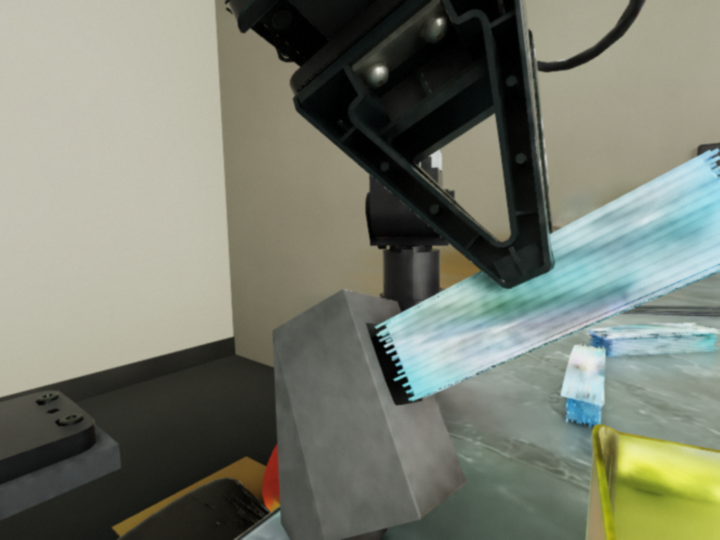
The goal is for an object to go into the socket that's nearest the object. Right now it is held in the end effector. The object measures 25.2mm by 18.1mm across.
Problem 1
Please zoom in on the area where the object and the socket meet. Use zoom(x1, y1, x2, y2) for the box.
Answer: zoom(270, 150, 660, 540)
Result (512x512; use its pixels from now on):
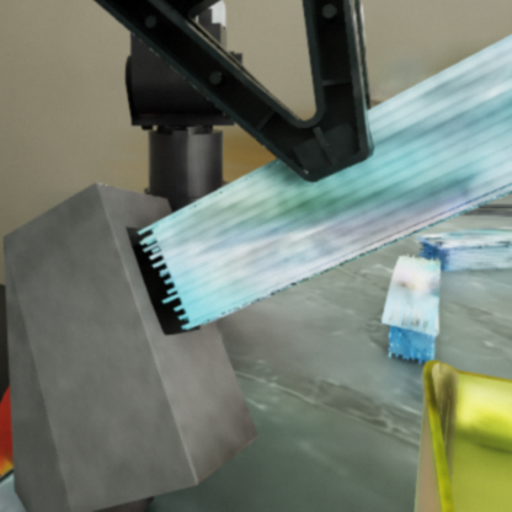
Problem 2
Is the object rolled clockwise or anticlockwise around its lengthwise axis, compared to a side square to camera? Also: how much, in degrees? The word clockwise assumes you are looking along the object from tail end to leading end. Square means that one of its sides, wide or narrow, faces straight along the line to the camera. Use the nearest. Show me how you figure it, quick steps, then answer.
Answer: Across its leading end, its midline runs from [151, 234] to [189, 329]
Square to the camera, that would run from [148, 234] to [192, 328]
So it's rolled about 8° clockwise
Answer: clockwise, 8°
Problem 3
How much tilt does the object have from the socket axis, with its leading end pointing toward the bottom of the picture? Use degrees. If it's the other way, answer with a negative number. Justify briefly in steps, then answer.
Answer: Leading end at [170, 280]
50 mm back along its center line: [361, 189]
If it were straight, that would be at [363, 192]
The difference has a component of 3.6 px toward the top of the picture
At about 4.86 px/mm, that's 3.6 / 4.86 = 0.7 mm
Its tail end leans asin(0.7 / 50) = 1° that way, so its leading end points toward the bottom of the picture
Answer: 1
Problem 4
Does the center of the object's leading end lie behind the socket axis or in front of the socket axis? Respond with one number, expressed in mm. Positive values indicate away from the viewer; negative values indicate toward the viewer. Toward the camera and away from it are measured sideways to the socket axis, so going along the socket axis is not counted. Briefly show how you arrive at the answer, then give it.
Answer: Leading end at [170, 280], socket at [163, 279]
Gap along the axis ≈ 3.0 mm
Pushed straight in, it lands at [160, 284]
Its miss has a component of 5.6 px toward the viewer
Scale that way ≈ 1.77 px/mm
Offset = 5.6 / 1.77 = 3.2 mm
Answer: -3.2
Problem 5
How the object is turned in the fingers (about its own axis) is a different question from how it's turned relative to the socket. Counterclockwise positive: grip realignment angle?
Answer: +8°
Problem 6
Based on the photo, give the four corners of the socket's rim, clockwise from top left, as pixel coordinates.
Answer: [124, 226], [164, 231], [200, 329], [163, 337]
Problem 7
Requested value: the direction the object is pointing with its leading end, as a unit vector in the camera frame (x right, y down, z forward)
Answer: [-0.78, 0.48, 0.40]
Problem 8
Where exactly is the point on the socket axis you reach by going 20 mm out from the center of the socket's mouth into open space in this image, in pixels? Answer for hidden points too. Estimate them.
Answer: [230, 248]
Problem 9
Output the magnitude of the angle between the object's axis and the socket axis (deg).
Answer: 2°
